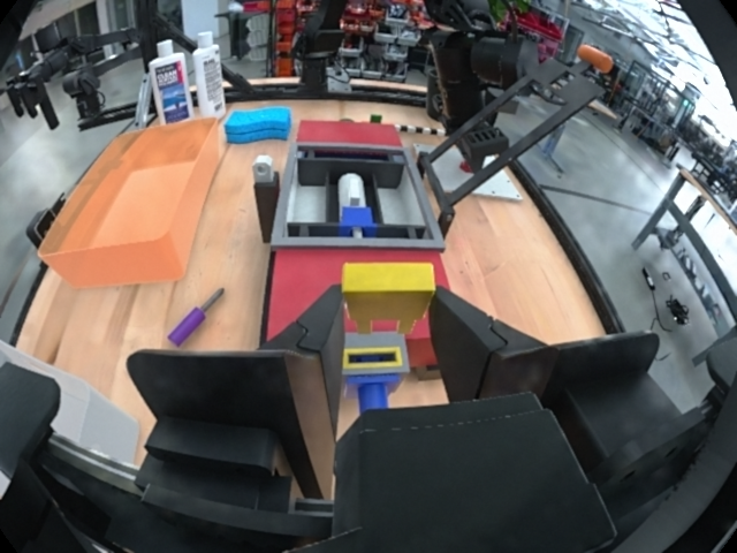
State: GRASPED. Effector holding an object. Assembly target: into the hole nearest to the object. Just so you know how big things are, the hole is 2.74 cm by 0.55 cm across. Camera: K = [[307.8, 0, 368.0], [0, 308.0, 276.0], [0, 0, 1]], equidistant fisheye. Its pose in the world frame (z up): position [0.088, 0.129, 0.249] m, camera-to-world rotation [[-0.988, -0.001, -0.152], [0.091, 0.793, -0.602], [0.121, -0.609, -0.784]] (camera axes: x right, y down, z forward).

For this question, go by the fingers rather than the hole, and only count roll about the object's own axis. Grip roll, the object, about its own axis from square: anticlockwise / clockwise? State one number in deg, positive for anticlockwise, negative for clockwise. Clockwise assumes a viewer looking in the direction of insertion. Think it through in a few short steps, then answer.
Across its bottom, its midline runs from (359, 332) to (408, 332)
Square in the fingers, that would run from (359, 333) to (408, 331)
So it's rolled about 2° clockwise
=> -2
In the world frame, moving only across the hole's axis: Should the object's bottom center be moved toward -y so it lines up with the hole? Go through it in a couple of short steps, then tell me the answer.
Move to the right ≈ -1.5 mm, along [-0.92, 0.40, 0.00]
Move further from the camera ≈ -2.5 mm, along [-0.40, -0.92, 0.00]
y: -1.5 × 0.4 + -2.5 × -0.92 = 1.7 mm
=> No
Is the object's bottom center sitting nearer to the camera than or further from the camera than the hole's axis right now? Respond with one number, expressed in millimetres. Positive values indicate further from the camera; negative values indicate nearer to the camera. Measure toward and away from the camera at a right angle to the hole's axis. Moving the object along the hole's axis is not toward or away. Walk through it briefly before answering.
Bottom at (384, 332), hole at (372, 357)
Gap along the axis ≈ 28.0 mm
Pushed straight in, it lands at (376, 354)
Its miss has a component of 3.9 px further from the camera
Scale that way ≈ 1.56 px/mm
Offset = 3.9 / 1.56 = 2.5 mm
=> 2.5
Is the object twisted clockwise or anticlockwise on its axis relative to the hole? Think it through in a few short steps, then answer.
Across its bottom, its midline runs from (359, 332) to (408, 332)
Matched to the hole, that would run from (359, 335) to (408, 330)
So it's rolled about 5° clockwise
=> Clockwise
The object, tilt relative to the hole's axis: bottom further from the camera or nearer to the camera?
Further
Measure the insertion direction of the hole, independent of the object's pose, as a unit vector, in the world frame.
[0.00, 0.00, -1.00]
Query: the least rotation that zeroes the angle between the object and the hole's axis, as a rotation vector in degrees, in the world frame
[9, -9, 0]
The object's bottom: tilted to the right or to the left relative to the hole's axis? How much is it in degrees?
5° right
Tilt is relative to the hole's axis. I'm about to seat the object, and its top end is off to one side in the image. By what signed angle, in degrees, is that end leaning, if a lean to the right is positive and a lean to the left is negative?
-5°
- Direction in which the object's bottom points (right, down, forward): [0.02, 0.47, 0.88]
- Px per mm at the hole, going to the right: 1.7
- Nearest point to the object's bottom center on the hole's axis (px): (379, 336)
